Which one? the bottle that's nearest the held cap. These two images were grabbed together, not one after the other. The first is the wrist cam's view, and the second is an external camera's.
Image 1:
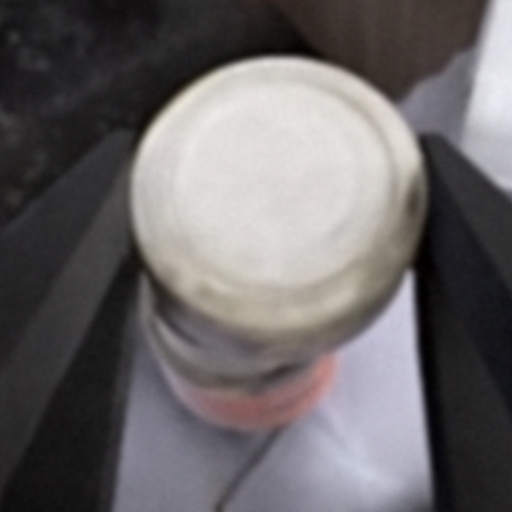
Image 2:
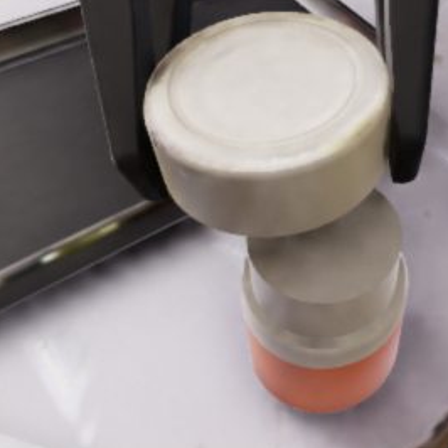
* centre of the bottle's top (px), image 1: (233, 263)
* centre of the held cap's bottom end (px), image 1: (277, 231)
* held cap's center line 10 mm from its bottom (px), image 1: (277, 195)
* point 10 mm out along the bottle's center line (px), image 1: (226, 233)
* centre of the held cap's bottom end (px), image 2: (277, 146)
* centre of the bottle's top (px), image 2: (324, 232)
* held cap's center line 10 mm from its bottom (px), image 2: (270, 91)
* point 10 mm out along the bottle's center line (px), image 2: (325, 190)
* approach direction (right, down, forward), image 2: [-0.05, 0.73, 0.68]
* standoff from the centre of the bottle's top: 16.5 mm
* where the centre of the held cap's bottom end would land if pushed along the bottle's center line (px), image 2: (281, 220)
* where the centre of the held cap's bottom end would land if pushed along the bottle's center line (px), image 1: (284, 281)
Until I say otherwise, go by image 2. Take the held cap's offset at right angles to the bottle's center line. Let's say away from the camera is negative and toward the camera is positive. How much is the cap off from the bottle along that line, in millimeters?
-2.6 mm
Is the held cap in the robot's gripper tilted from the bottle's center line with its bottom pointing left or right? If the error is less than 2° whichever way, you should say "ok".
right
